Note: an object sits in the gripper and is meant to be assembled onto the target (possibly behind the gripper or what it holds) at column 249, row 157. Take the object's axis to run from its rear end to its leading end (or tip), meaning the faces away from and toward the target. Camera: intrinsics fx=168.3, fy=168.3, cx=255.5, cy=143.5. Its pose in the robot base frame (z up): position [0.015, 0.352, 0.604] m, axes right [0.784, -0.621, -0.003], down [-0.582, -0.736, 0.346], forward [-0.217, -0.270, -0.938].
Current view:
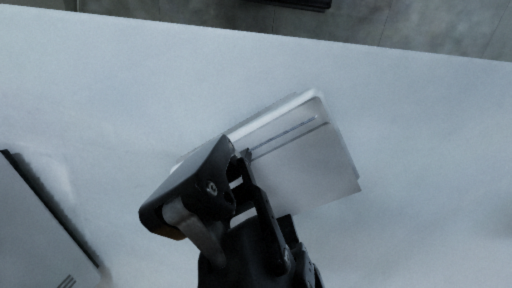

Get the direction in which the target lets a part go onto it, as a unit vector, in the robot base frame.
[0.00, 0.00, -1.00]
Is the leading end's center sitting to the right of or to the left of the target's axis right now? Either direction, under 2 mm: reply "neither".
Right
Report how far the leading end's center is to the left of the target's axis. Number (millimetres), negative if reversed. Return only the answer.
-9.9
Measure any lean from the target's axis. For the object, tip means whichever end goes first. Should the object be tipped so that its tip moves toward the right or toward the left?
Its tip should move toward the left.
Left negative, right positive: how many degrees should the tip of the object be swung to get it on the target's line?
-6°
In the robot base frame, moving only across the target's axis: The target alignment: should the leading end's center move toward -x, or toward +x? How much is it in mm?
-x, 8.5 mm
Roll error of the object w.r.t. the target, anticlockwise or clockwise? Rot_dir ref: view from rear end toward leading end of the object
Anticlockwise
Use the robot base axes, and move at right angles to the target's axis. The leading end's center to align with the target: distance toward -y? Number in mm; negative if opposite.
-5.3
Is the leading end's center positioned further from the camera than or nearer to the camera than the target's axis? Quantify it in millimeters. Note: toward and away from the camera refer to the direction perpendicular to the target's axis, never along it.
Nearer, 1.5 mm
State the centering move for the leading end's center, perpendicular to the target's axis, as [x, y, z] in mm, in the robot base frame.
[-8.5, 5.3, 0.0]
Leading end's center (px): (257, 171)
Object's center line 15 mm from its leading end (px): (256, 179)
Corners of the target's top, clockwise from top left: (173, 160), (296, 89), (327, 155), (214, 210)
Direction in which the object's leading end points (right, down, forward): [0.11, -0.38, 0.92]
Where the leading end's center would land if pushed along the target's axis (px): (257, 157)
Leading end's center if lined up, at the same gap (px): (248, 172)
